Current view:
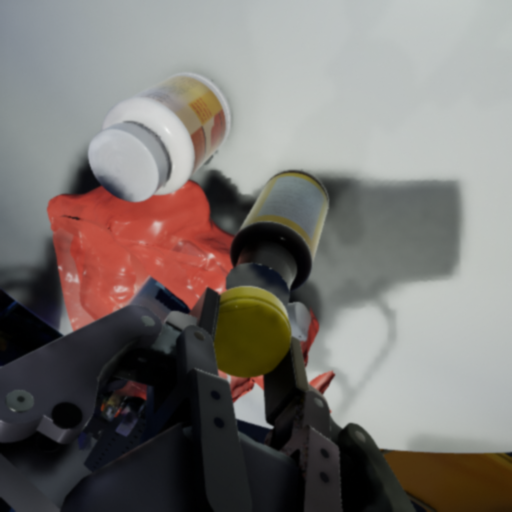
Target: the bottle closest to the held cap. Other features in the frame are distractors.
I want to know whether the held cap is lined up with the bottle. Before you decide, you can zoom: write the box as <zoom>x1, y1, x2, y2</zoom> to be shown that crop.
<zoom>180, 240, 340, 400</zoom>
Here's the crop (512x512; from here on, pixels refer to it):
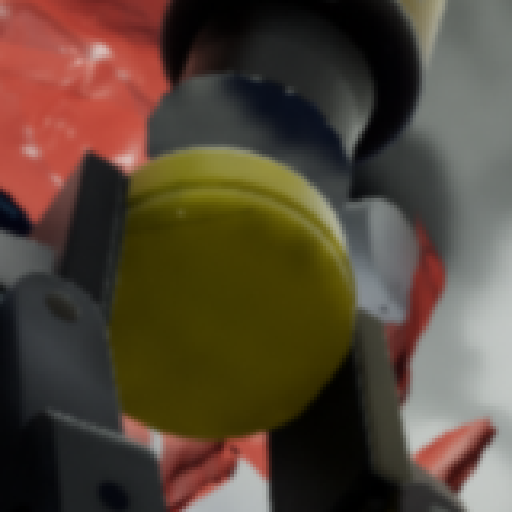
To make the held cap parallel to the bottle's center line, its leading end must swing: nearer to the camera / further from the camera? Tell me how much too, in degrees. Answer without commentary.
Nearer, 19°
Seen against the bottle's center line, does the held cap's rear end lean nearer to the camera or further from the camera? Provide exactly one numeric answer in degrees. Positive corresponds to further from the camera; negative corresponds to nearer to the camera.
-19
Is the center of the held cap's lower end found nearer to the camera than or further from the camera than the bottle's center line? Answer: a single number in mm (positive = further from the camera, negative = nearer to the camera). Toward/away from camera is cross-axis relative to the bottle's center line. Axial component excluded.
-4.9
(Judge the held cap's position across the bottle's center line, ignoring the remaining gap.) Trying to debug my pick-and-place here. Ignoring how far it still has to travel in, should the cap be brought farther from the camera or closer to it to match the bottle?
Farther
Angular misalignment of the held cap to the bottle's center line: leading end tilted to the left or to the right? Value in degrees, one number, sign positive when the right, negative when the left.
-11
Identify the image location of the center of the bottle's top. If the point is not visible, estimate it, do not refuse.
(246, 161)
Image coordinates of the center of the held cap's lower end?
(213, 268)
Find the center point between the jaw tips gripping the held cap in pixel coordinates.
(202, 284)
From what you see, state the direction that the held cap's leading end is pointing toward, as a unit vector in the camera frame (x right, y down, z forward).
[0.00, -0.37, 0.93]
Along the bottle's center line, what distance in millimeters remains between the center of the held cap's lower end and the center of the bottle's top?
28.8 mm
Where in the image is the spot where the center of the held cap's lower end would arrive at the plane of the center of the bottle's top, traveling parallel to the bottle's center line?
(264, 145)
